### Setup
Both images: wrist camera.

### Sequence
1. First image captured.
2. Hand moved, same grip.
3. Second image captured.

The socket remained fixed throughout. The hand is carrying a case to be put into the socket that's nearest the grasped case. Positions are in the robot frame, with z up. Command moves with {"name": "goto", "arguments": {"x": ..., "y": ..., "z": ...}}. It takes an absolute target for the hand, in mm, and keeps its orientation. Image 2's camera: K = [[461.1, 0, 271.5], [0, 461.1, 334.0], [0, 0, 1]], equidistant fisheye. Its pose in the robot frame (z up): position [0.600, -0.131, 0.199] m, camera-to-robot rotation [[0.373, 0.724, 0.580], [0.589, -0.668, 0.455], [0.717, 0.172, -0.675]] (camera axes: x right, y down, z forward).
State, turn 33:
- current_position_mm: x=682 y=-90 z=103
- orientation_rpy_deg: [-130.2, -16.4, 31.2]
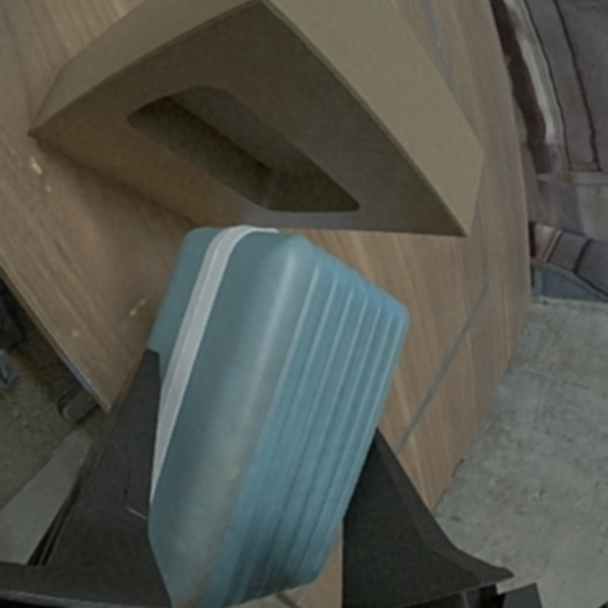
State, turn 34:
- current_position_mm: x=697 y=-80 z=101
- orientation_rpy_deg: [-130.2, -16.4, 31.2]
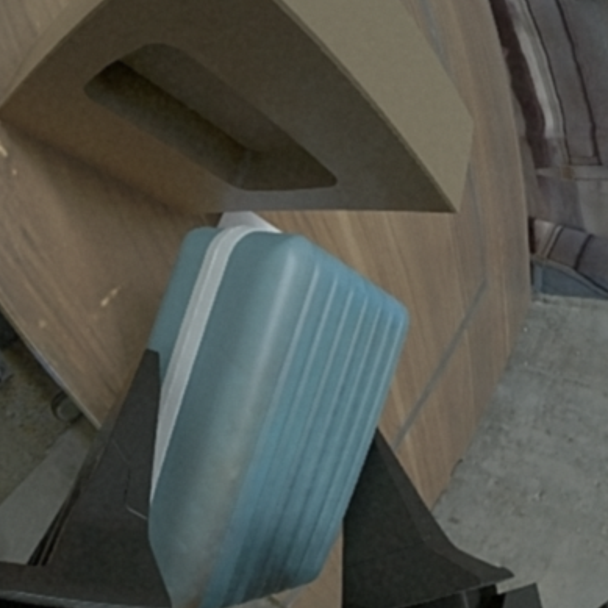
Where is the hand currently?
x=697 y=-80 z=101
